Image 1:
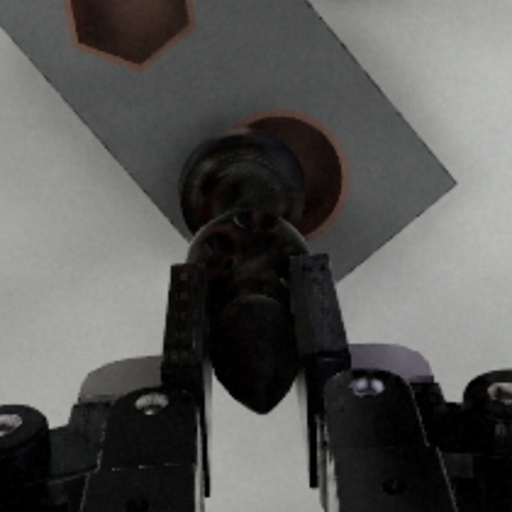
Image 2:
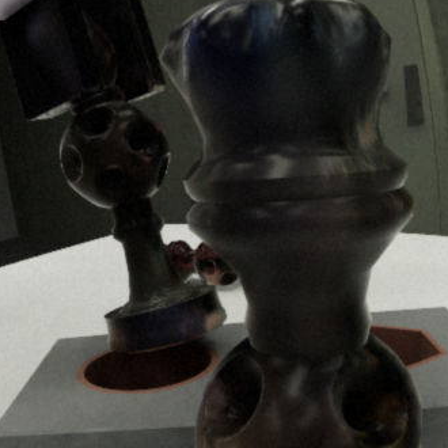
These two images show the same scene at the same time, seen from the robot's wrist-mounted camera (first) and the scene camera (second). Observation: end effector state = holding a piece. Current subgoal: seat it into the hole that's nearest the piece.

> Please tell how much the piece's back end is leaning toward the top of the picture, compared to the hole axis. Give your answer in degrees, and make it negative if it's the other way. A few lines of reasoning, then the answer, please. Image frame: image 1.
Leading end at [242, 186]
50 mm back along its center line: [245, 288]
If it were straight, that would be at [242, 240]
The difference has a component of 49.5 px toward the bottom of the picture
At about 5.17 px/mm, that's 49.5 / 5.17 = 9.6 mm
Its back end leans asin(9.6 / 50) = 11° that way, so its leading end points toward the top of the picture
=> -11
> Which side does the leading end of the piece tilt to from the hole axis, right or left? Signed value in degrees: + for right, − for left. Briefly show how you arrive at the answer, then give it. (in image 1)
Leading end at [242, 186]
50 mm back along its center line: [245, 288]
If it were straight, that would be at [242, 240]
The difference has a component of 2.9 px right
At about 5.29 px/mm, that's 2.9 / 5.29 = 0.5 mm
Its back end leans asin(0.5 / 50) = 1° that way, so its leading end points left
=> -1
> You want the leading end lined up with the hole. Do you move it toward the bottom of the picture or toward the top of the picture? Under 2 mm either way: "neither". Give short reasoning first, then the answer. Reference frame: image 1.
Leading end at [242, 186], hole at [279, 179]
Gap along the axis ≈ 4.4 mm
Pushed straight in, it lands at [242, 182]
Its miss has a component of 2.4 px toward the bottom of the picture
Scale that way ≈ 4.06 px/mm
Offset = 2.4 / 4.06 = 0.6 mm
=> neither
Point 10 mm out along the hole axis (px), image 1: [280, 187]
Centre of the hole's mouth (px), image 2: [147, 364]
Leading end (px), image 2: [169, 335]
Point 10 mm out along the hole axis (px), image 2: [142, 324]
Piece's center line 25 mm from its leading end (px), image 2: [141, 237]
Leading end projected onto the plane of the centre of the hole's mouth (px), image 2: [171, 351]
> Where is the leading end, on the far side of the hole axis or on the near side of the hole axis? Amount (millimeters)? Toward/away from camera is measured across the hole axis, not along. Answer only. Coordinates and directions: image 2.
6.6 mm to the far side
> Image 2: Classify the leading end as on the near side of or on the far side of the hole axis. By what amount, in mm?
6.6 mm to the far side
